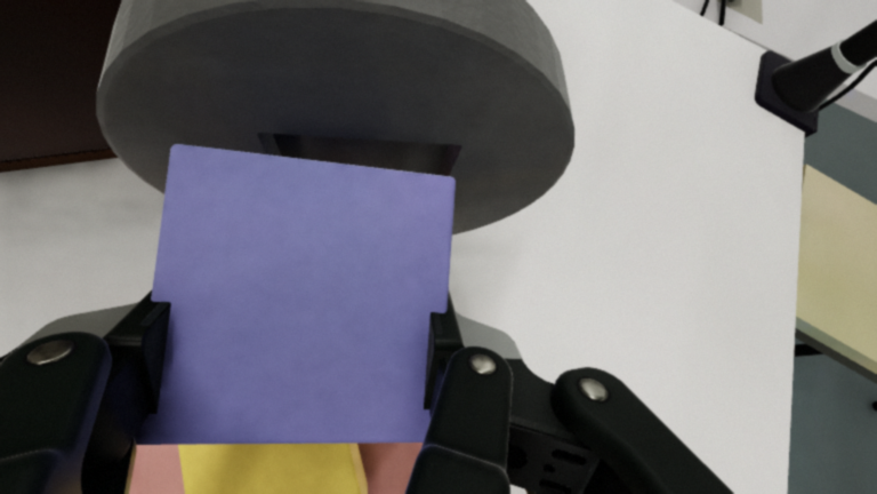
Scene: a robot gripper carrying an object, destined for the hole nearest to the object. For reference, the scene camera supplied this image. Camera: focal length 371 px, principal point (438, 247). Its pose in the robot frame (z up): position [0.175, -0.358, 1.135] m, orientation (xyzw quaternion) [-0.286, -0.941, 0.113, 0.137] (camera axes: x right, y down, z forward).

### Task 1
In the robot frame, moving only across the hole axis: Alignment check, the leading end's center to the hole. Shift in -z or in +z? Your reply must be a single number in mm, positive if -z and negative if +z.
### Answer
27
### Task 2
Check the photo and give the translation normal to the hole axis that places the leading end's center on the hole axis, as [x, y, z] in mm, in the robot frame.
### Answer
[-7.2, 4.5, -26.6]
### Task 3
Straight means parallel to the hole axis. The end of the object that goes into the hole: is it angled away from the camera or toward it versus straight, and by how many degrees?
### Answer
Toward the camera, 13.4°
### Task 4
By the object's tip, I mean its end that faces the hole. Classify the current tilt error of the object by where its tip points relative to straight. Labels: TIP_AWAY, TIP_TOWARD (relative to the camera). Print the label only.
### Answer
TIP_TOWARD
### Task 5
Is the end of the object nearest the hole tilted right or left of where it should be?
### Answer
right
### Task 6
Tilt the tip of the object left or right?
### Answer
Left
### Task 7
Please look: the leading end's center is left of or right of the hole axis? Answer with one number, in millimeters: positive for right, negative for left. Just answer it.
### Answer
-9
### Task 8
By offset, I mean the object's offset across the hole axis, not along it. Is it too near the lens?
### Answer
Yes
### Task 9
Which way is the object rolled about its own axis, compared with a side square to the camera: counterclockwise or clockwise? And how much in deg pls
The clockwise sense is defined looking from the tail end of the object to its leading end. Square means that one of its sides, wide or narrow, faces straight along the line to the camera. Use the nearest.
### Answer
counterclockwise, 6.2°
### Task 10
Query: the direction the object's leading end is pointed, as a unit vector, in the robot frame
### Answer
[-0.59, -0.78, 0.23]
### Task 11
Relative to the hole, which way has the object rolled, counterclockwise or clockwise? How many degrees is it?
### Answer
counterclockwise, 0.7°
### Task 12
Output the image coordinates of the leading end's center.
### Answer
(335, 190)
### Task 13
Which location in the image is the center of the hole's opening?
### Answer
(364, 185)
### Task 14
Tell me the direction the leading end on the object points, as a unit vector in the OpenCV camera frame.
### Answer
[0.07, -0.99, 0.08]
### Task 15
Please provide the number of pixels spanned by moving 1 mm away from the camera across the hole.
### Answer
1.2
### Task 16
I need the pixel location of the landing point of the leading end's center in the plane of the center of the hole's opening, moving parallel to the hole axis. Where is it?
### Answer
(336, 144)
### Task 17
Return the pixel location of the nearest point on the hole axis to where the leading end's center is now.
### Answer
(364, 222)
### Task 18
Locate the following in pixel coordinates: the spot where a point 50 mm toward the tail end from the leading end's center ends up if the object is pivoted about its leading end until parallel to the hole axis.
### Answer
(330, 370)
